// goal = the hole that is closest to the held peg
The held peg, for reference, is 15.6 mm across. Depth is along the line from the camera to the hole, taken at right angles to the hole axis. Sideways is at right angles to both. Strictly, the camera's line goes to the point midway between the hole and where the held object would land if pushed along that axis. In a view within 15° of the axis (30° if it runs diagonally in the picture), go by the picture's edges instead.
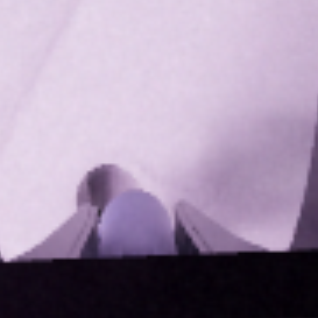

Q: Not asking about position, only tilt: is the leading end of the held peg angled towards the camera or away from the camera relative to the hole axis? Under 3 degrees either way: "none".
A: away
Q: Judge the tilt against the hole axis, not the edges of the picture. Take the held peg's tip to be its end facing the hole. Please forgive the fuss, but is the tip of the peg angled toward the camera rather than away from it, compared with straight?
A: No
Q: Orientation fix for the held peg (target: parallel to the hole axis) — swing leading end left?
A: no
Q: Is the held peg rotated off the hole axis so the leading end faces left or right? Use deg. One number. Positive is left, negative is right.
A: 5
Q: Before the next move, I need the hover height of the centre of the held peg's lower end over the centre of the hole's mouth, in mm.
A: 24.2 mm
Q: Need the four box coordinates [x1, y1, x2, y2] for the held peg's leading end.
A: [99, 189, 173, 277]
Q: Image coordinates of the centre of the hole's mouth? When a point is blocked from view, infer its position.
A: [110, 203]
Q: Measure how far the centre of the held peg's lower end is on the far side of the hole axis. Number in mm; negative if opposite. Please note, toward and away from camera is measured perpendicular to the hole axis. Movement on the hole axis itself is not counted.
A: -7.2
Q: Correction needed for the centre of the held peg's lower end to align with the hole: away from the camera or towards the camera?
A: away
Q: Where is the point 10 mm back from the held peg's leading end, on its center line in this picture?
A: [136, 246]
